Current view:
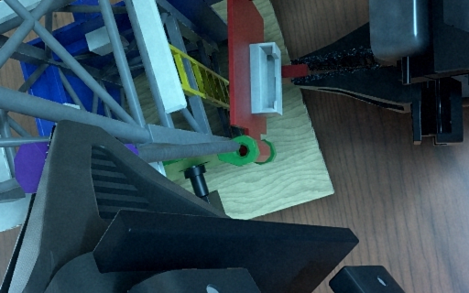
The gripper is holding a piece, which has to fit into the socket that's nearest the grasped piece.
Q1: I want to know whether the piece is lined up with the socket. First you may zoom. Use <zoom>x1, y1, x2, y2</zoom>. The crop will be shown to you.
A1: <zoom>200, 90, 300, 190</zoom>
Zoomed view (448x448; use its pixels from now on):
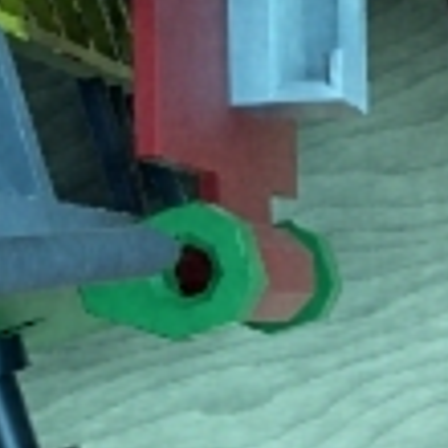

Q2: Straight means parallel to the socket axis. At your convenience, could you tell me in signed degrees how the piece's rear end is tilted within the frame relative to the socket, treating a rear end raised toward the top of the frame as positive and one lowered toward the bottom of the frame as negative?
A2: -5°

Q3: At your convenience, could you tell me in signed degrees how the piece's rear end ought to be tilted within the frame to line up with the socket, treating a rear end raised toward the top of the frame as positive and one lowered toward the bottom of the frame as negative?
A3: +5°

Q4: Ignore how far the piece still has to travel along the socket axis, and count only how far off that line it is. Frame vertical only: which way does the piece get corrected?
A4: Toward the bottom

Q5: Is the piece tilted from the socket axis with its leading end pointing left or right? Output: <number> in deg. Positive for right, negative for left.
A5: 17

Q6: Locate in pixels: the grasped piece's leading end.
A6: [173, 248]

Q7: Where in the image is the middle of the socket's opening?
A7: [184, 270]

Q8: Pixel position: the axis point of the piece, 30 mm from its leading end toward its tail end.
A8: [26, 264]

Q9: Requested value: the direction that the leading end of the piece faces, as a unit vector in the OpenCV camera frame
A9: [0.52, -0.06, 0.85]

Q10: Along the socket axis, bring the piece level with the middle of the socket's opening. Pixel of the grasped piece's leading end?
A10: [210, 252]

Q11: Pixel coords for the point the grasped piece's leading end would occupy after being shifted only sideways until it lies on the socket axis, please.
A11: [146, 267]

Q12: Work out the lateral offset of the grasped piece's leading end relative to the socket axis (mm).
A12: 4 mm
